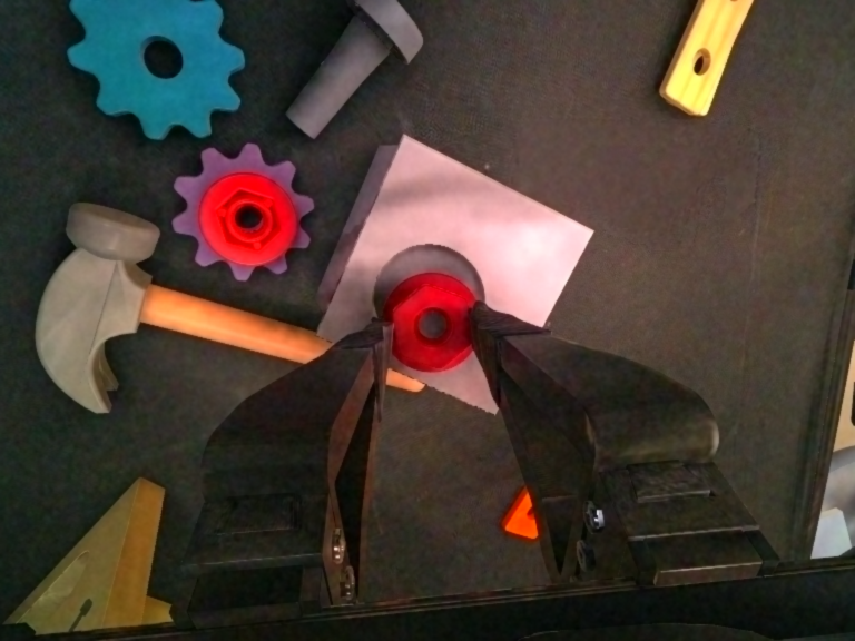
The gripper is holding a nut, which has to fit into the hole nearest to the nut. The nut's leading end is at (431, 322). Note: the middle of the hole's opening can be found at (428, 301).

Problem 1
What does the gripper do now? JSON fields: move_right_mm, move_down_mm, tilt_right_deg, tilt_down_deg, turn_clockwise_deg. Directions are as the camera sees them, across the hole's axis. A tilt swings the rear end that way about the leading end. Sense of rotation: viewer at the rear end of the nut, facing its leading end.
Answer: {"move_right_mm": -1.0, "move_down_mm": -7.1, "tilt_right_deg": 0, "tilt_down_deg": 6, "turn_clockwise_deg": 0}
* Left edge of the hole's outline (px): (371, 301)
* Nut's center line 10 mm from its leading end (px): (432, 326)
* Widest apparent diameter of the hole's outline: 113 px
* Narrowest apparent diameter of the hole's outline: 111 px
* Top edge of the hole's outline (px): (428, 244)
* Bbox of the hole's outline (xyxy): [372, 244, 484, 355]
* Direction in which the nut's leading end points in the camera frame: [-0.03, -0.11, 0.99]
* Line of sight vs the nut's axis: 7°
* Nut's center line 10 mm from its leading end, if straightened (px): (432, 329)
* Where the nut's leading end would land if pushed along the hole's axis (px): (431, 321)
